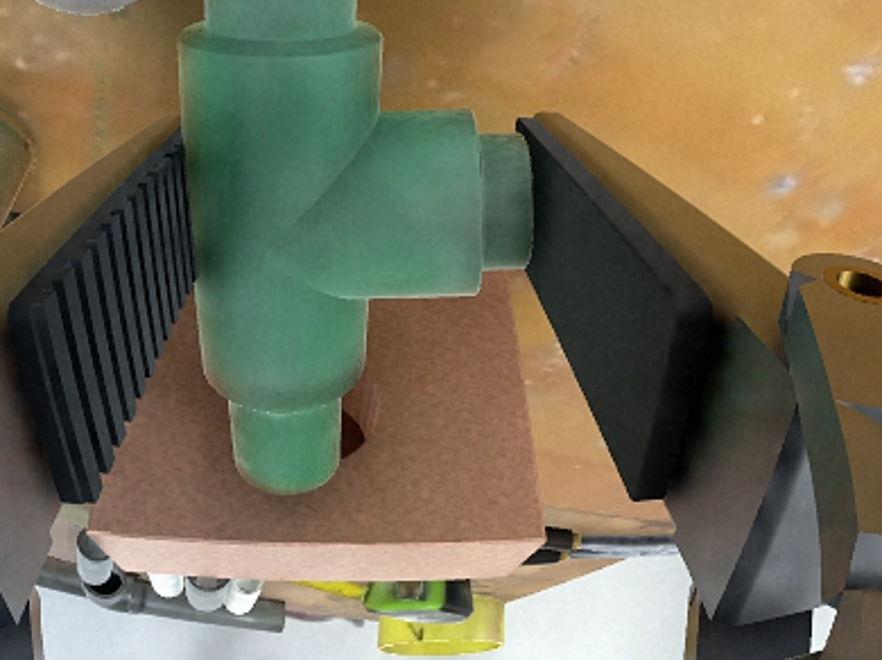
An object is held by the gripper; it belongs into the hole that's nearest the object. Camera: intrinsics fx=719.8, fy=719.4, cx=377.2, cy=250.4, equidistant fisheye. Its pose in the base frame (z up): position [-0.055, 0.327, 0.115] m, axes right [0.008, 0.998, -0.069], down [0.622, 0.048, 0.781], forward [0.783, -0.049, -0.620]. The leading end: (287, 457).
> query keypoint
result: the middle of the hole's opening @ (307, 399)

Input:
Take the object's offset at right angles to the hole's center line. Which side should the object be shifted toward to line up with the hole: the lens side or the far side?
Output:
the far side

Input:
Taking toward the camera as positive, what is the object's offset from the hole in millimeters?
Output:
15 mm

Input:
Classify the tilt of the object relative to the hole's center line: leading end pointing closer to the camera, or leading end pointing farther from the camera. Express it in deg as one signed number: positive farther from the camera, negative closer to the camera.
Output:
-22

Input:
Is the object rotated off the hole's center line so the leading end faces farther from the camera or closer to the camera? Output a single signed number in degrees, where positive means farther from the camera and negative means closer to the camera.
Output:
-22

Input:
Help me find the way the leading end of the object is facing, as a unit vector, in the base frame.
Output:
[0.93, -0.03, 0.36]

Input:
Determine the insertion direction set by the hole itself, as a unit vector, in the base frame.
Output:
[0.99, -0.10, 0.00]

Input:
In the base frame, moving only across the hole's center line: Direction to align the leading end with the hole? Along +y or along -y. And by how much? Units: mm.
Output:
2 mm +y

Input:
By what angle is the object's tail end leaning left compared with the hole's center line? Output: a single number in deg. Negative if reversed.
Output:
1

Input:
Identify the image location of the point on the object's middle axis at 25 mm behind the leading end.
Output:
(282, 355)

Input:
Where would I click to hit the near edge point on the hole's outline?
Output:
(309, 467)

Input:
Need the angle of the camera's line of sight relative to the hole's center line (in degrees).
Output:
26

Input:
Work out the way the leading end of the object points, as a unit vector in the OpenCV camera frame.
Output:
[-0.04, 0.86, 0.50]

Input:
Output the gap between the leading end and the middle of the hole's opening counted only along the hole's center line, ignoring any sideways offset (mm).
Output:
6

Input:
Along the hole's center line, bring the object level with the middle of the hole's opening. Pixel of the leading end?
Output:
(287, 467)

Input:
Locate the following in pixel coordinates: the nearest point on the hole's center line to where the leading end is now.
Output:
(307, 387)
